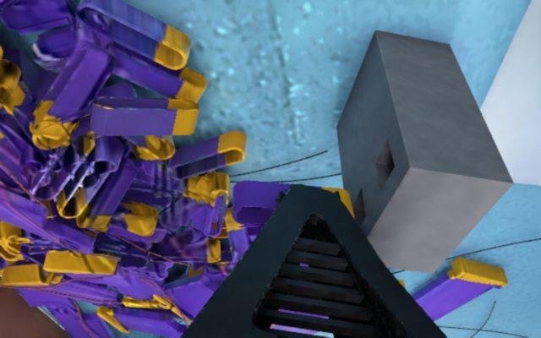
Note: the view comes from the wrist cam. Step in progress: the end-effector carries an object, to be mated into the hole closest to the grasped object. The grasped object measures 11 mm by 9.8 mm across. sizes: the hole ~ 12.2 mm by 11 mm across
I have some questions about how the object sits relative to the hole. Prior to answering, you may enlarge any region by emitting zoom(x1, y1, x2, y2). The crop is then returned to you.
zoom(220, 110, 400, 290)
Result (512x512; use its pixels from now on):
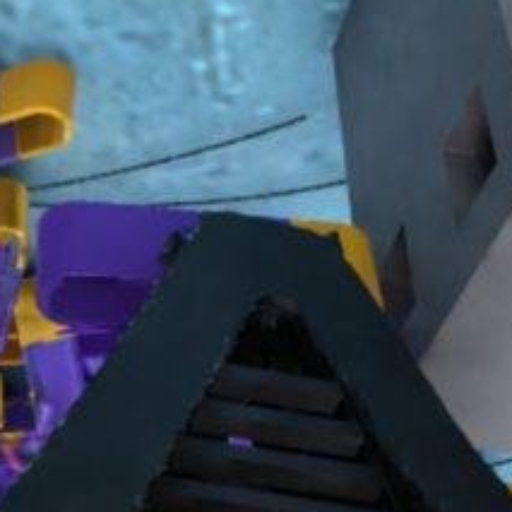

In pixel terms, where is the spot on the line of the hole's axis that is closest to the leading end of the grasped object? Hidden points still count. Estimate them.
x=367, y=286

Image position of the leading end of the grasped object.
x=375, y=287

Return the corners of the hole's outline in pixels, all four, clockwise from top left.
x=403, y=222, x=415, y=303, x=384, y=358, x=374, y=277

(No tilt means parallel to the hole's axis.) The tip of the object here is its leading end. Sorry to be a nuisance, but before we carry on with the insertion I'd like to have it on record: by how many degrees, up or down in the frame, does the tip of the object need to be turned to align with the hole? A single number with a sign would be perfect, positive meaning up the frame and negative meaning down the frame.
-3°

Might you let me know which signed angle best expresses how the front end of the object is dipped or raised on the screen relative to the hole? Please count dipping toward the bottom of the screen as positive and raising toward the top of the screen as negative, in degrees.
-3°

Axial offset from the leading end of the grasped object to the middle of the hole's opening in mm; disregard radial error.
3.4 mm

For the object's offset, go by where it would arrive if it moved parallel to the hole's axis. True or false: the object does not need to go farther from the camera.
False

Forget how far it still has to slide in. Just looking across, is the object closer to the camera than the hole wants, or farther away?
closer

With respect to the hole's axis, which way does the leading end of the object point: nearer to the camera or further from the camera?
further

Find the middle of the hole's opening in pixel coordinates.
x=394, y=290

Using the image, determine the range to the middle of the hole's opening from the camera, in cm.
15.7 cm
